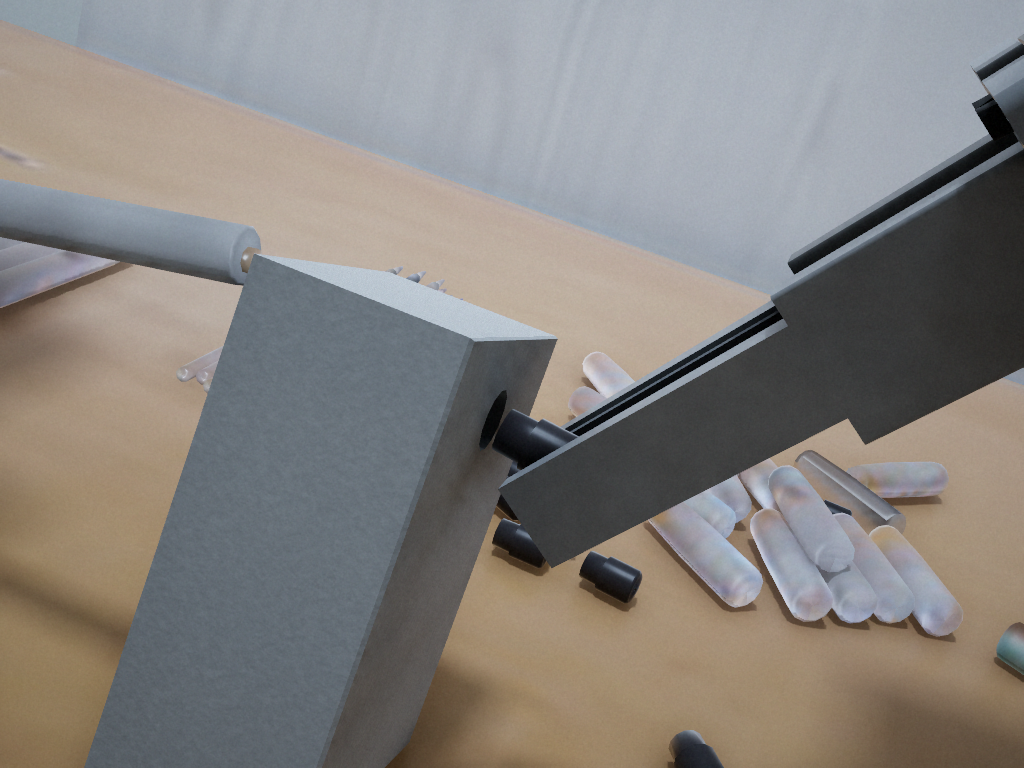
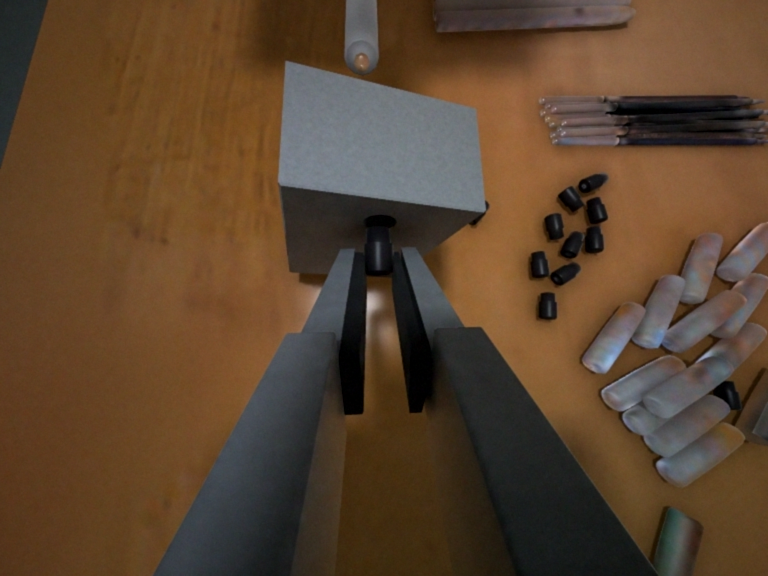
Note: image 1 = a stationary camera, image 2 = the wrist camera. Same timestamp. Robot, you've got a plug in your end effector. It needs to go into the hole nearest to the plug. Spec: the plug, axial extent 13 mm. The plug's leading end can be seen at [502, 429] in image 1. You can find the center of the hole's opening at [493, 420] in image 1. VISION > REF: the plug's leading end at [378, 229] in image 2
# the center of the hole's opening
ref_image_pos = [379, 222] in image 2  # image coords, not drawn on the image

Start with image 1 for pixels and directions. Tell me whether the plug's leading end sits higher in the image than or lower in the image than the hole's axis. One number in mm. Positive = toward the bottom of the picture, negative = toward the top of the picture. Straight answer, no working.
1

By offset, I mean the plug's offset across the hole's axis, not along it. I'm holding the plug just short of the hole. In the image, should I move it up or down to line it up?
up

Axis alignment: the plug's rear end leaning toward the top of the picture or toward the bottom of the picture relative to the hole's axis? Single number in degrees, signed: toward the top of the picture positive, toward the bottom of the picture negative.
-5

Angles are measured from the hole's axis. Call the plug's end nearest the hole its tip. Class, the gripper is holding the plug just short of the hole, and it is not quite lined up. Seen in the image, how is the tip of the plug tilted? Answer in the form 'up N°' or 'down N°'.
up 5°

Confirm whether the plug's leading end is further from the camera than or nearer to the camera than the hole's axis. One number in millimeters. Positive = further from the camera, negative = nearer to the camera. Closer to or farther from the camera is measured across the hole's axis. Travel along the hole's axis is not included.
0

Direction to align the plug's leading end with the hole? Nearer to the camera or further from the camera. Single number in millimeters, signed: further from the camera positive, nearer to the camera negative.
0
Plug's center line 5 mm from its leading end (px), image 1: [533, 444]
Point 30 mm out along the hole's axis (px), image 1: [687, 498]
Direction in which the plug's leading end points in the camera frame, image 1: [-0.88, -0.45, 0.16]
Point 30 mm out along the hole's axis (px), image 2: [381, 332]
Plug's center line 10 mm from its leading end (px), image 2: [378, 265]
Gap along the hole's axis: 2 mm
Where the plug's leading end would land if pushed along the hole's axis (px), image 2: [377, 223]
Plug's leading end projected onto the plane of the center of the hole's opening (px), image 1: [491, 424]
